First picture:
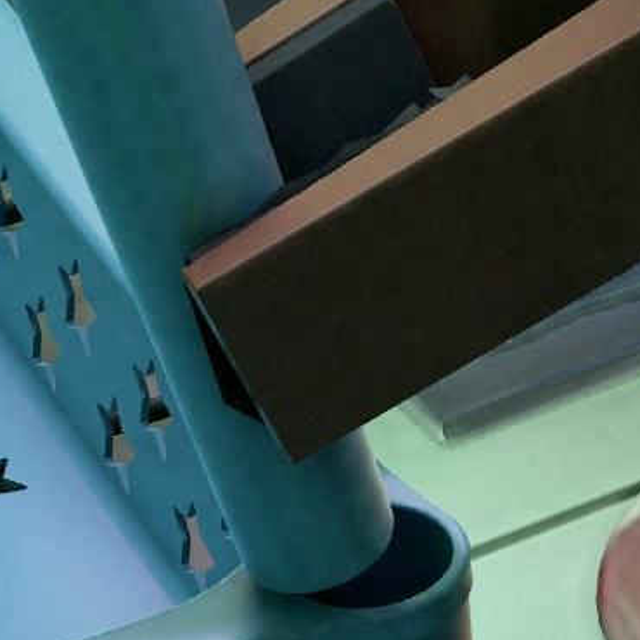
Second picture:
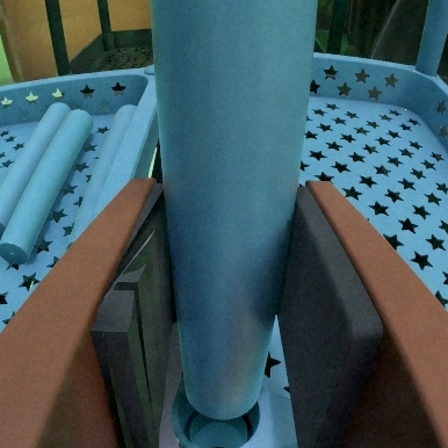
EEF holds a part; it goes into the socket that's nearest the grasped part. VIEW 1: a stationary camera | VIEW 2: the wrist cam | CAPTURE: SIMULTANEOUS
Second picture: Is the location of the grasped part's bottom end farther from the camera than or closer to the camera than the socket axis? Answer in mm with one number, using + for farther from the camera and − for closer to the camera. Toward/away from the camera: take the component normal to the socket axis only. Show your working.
The second picture: lower end at (222, 390), socket at (218, 413)
The first picture: lower end at (320, 545), socket at (366, 554)
Let g be the gap along the axis, d the offset away from the second picture's camera, and s the offset to the right in the second picture
s ≈ 0.7 mm
In the second picture it looks 5.7 mm out along the axis: 0.31 g + 0.95 d - 0.01 s = 5.7
In the first picture it looks 1.5 mm out along the axis: 0.8 g - 0.21 d + 0.56 s = 1.5
Solving: g = 2.7 mm, d = 5.1 mm
So: 5.1
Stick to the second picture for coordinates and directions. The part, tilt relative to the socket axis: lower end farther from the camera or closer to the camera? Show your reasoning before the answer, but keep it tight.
Lower end at (222, 390)
50 mm back along its center line: (229, 201)
If it were straight, that would be at (226, 244)
The difference has a component of 47.9 px farther from the camera
At about 4.9 px/mm, that's 47.9 / 4.9 = 9.8 mm
Its rear end leans asin(9.8 / 50) = 11° that way, so its lower end points closer to the camera
So: Closer
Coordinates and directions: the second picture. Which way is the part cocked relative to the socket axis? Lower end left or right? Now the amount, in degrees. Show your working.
Lower end at (222, 390)
50 mm back along its center line: (229, 201)
If it were straight, that would be at (226, 244)
The difference has a component of 3.6 px right
At about 7.2 px/mm, that's 3.6 / 7.2 = 0.5 mm
Its rear end leans asin(0.5 / 50) = 1° that way, so its lower end points left
So: 1° left
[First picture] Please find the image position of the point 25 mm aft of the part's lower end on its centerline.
(258, 376)
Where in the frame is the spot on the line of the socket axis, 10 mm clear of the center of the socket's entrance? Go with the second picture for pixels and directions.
(219, 399)
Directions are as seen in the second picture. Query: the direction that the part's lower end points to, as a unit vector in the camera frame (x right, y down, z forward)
[0.01, 0.78, 0.62]
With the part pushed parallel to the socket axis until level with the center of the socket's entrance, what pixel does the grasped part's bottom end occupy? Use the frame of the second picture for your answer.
(222, 394)
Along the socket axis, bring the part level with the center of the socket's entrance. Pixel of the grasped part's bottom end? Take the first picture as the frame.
(322, 564)
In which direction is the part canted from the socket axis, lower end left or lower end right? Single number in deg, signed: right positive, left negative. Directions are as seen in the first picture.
11
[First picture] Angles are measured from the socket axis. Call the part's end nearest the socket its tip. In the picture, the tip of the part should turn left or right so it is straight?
left
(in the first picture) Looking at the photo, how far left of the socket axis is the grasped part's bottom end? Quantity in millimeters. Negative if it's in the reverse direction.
5.0
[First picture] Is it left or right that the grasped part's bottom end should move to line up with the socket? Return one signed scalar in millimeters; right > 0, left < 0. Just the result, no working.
5.0
